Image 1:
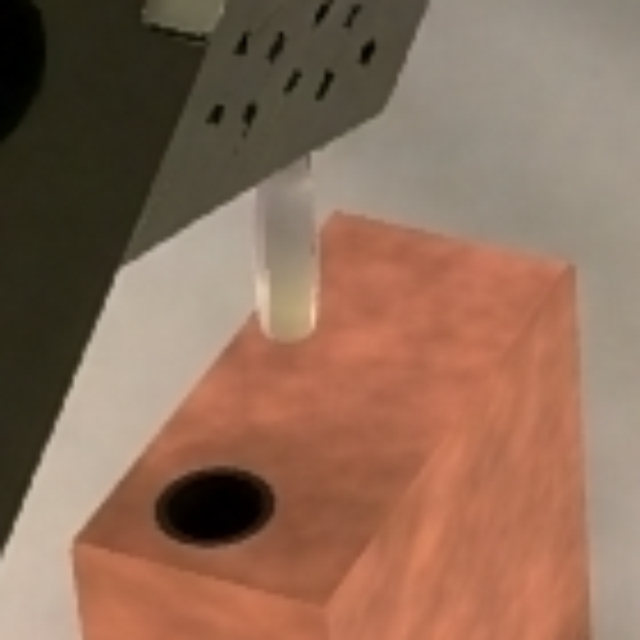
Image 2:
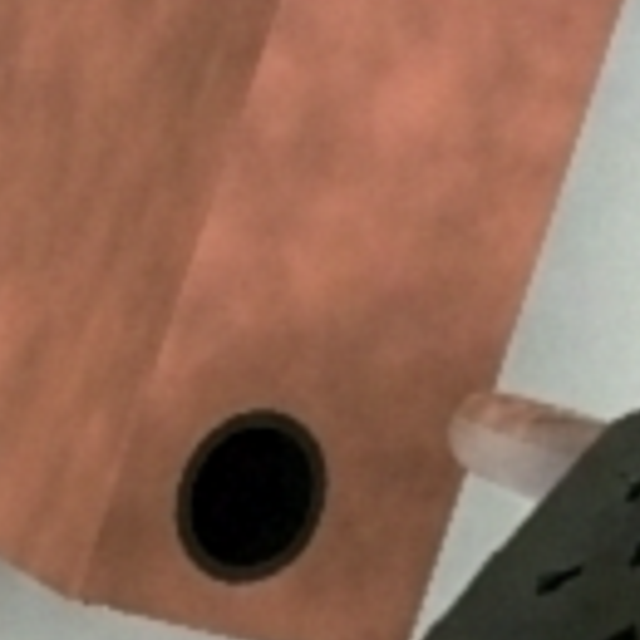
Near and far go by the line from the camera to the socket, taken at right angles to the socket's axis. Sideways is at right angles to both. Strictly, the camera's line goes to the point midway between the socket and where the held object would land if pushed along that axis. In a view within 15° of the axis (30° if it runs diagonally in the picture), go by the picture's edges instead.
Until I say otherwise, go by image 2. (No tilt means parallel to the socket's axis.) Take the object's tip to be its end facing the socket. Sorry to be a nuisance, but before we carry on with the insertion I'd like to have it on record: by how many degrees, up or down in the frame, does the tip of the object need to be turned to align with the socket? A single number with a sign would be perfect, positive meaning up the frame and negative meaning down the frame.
+5°
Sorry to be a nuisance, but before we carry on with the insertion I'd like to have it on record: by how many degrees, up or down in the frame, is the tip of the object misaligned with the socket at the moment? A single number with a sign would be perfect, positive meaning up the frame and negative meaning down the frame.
-5°
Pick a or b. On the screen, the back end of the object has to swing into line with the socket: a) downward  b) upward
a
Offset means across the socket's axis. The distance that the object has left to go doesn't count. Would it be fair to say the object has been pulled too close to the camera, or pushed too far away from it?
pushed
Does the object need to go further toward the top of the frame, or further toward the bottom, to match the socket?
Further toward the bottom
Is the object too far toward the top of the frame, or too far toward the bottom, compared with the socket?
Too far toward the top
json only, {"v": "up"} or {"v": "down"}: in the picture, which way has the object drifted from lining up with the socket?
{"v": "up"}
